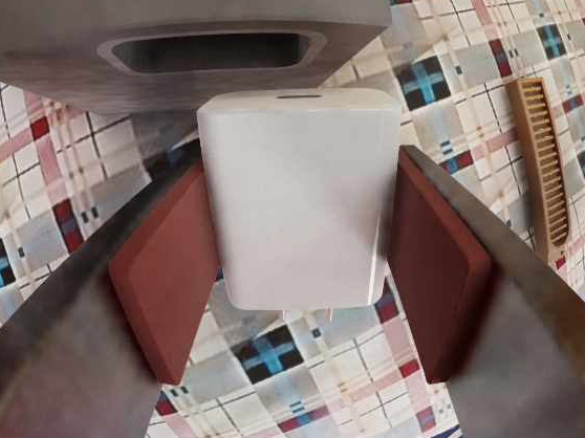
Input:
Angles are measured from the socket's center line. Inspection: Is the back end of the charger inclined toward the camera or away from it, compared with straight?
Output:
The back end is inclined 21° away from the camera.

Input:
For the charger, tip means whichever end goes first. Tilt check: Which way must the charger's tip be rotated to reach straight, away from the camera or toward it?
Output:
The tip must be rotated 21° away from the camera.

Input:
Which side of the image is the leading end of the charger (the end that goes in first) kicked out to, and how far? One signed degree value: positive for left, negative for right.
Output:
2°

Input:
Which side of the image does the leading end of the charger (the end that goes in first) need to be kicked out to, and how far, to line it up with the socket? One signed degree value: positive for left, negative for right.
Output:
-2°

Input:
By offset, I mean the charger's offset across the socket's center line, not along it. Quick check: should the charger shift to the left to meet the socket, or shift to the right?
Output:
It should shift to the left.

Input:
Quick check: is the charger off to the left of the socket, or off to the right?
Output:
It's off to the right.
